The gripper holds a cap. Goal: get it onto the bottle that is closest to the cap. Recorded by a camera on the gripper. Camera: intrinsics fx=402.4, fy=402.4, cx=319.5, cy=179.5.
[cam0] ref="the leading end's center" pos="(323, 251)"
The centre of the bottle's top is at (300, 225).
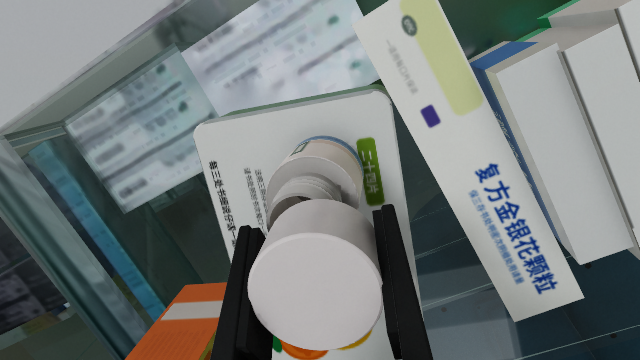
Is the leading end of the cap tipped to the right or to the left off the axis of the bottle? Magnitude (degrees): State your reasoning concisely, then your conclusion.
Leading end at (323, 251)
20 mm back along its center line: (317, 283)
If it were straight, that would be at (313, 283)
The difference has a component of 3.0 px to the right
At about 3.27 px/mm, that's 3.0 / 3.27 = 0.9 mm
Its back end leans asin(0.9 / 20) = 3° that way, so its leading end points to the left
So: 3° left
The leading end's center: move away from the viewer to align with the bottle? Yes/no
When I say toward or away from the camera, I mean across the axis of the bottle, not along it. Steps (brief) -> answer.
Leading end at (323, 251), bottle at (300, 225)
Gap along the axis ≈ 8.0 mm
Pushed straight on, it lands at (326, 241)
Its miss has a component of 5.3 px away from the viewer
Scale that way ≈ 2.39 px/mm
Offset = 5.3 / 2.39 = 2.2 mm
So: No
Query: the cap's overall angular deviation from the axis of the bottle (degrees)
3
